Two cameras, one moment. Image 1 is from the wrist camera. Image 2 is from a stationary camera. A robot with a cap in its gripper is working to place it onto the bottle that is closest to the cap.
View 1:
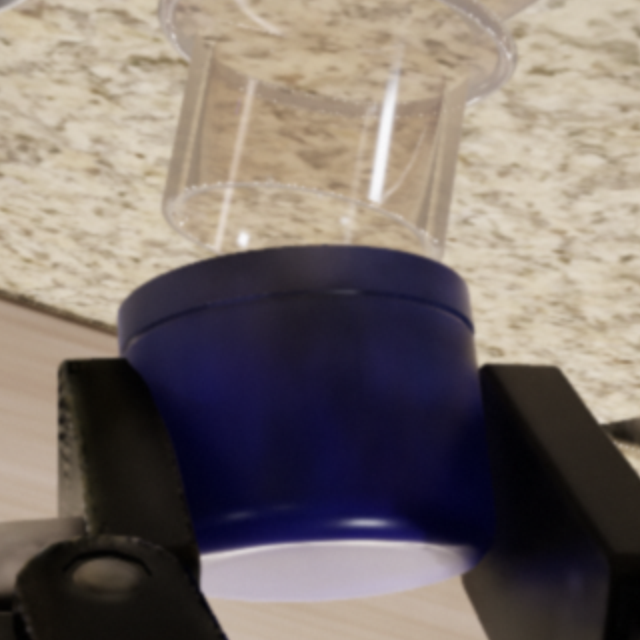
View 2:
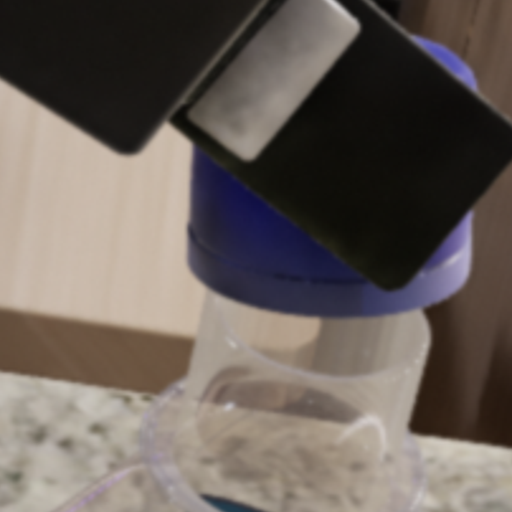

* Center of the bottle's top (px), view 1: (300, 233)
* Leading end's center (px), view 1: (290, 306)
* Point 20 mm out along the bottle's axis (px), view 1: (262, 450)
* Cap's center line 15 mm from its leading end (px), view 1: (306, 473)
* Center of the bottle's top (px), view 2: (318, 316)
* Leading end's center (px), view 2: (328, 263)
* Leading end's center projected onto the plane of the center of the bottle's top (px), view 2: (315, 315)
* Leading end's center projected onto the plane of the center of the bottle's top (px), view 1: (303, 233)
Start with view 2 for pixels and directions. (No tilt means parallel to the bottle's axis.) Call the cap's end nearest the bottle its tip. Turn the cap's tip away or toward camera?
away
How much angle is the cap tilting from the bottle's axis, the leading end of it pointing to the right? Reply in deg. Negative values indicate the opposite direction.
10
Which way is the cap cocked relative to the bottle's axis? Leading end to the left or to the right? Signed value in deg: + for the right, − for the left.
10
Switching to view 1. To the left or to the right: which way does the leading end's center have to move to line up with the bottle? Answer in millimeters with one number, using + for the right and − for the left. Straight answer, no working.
-0.3
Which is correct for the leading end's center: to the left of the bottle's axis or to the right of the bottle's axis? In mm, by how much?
0.3 mm right
